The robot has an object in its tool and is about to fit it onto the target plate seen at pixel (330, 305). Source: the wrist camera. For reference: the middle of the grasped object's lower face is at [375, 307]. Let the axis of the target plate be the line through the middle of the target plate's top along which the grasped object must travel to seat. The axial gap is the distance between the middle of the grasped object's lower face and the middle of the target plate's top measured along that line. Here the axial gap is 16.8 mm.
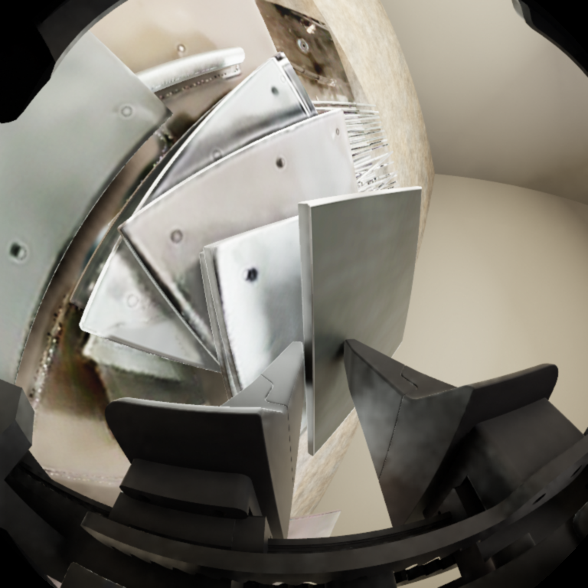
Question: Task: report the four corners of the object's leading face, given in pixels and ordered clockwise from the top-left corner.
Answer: [296, 202], [416, 186], [397, 340], [307, 453]
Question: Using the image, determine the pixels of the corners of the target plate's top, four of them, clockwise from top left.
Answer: [207, 247], [375, 196], [370, 324], [260, 450]
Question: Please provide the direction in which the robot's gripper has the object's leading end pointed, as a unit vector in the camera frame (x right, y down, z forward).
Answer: [-0.76, -0.26, 0.59]
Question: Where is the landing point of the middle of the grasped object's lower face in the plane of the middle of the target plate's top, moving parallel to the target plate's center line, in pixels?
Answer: [348, 300]
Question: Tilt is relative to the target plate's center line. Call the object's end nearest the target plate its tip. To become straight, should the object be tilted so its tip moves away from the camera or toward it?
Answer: It should be tilted so its tip moves toward the camera.
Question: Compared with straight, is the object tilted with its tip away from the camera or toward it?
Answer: It's tilted with its tip away from the camera.
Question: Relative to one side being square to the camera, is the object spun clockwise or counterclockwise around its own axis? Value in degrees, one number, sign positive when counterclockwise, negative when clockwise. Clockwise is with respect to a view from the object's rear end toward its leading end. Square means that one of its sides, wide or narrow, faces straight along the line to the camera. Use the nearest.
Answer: 31
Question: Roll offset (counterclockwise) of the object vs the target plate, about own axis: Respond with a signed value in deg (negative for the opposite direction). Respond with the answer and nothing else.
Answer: 0
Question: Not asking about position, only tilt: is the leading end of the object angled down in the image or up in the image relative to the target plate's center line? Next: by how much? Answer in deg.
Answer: up, 3°
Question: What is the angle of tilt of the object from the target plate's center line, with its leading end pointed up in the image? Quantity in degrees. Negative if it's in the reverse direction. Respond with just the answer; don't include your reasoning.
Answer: 3
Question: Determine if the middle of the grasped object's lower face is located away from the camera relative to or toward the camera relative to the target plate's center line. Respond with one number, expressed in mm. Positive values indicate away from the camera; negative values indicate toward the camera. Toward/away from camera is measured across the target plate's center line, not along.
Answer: 21
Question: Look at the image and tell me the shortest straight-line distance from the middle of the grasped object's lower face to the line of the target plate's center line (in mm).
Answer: 22 mm
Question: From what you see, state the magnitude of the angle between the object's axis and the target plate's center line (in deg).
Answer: 4°
